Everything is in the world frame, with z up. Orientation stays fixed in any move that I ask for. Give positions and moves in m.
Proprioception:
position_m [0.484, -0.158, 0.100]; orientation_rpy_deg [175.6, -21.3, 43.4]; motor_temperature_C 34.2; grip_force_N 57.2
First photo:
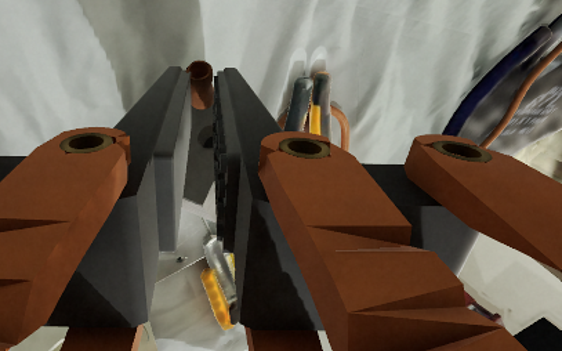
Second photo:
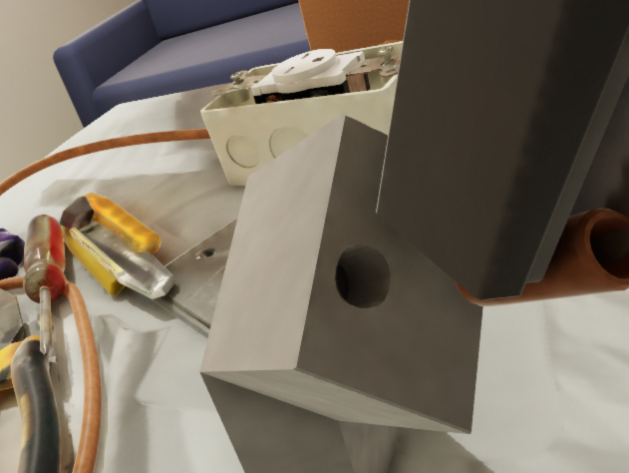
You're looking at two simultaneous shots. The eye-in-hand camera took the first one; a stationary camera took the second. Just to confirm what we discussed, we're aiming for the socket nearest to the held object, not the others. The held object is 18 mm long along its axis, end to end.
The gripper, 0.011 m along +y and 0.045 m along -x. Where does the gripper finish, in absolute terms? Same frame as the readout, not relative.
[0.439, -0.147, 0.100]
